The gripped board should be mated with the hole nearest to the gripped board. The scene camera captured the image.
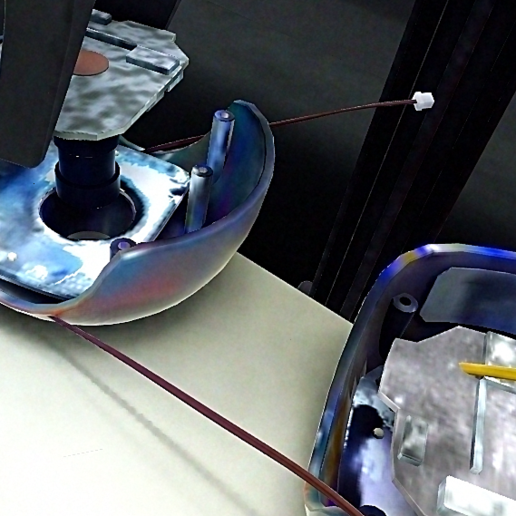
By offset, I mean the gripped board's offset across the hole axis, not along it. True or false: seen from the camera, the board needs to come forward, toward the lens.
True
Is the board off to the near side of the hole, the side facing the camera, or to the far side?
far
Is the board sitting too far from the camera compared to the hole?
Yes
